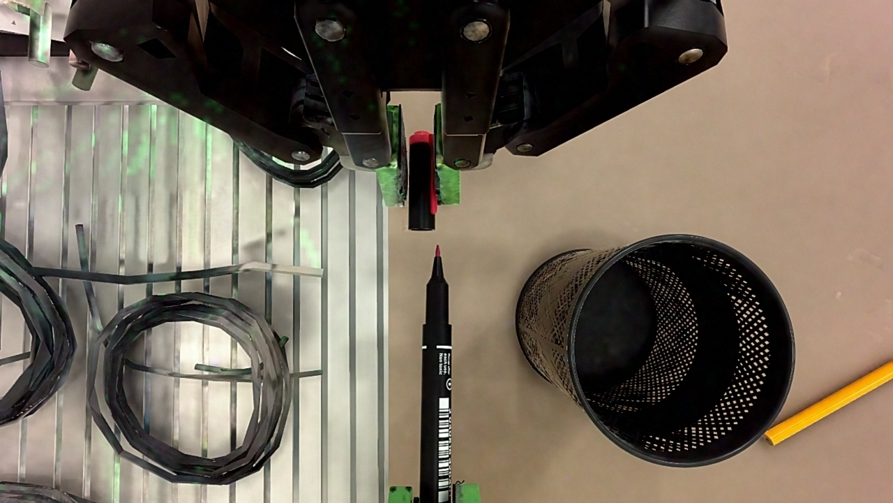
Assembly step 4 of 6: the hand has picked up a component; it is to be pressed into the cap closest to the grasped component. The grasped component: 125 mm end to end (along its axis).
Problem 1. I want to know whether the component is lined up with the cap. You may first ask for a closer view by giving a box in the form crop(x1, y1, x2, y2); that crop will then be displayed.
crop(380, 200, 510, 330)
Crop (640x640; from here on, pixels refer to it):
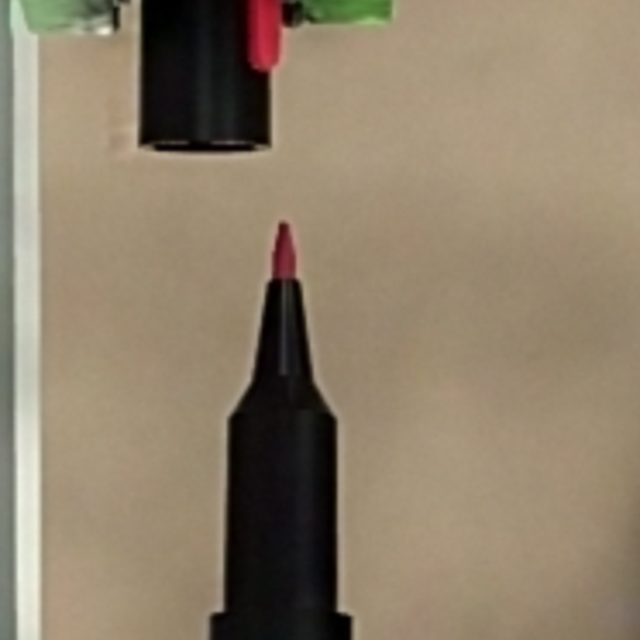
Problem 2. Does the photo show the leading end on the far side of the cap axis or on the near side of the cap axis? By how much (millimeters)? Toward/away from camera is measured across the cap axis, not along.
Can't tell exactly from this view: probably between 15.0 mm to the near side and 2.0 mm to the near side. I'd look again from closer, or from another side.
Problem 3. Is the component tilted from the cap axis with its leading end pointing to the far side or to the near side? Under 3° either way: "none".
far side
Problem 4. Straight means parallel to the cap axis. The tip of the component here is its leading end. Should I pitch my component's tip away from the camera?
No.
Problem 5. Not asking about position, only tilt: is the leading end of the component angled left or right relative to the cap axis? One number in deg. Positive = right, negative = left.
1
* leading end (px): [284, 221]
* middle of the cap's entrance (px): [204, 147]
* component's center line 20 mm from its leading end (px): [282, 471]
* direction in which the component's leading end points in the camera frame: [0.00, -0.96, 0.28]
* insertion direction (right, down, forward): [0.00, -1.00, 0.04]
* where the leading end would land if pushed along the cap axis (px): [284, 143]
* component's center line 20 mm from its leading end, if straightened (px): [284, 475]
